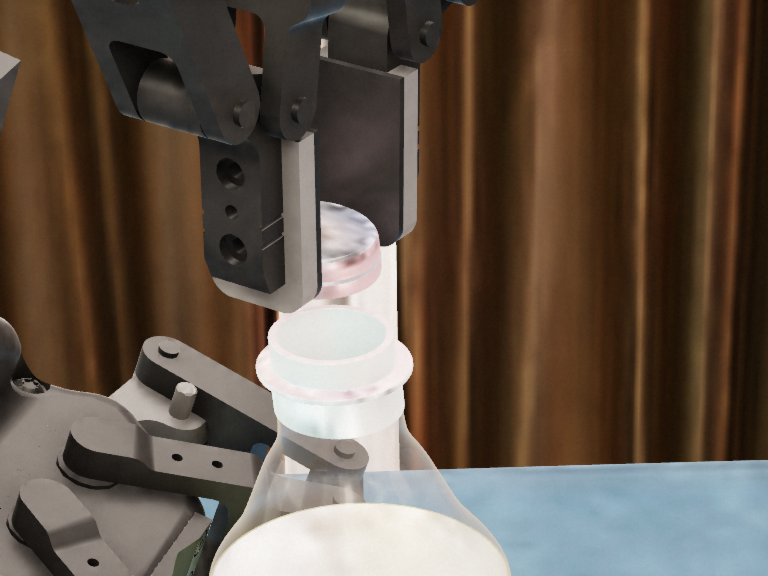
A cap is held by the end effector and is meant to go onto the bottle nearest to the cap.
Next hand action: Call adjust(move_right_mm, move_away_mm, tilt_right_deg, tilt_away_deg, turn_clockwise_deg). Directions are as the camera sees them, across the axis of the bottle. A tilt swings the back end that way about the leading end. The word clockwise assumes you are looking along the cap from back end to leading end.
adjust(3.5, -16.8, -4, 2, 0)
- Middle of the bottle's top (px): (330, 332)
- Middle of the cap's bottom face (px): (310, 265)
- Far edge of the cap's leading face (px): (310, 232)
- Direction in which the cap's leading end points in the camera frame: [-0.06, 0.87, 0.49]
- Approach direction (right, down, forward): [0.02, 0.88, 0.47]
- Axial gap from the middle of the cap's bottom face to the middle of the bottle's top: 6.4 mm
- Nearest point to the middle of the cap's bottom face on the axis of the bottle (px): (330, 304)
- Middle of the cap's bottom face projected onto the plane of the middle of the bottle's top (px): (311, 293)
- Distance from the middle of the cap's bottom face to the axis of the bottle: 17.1 mm
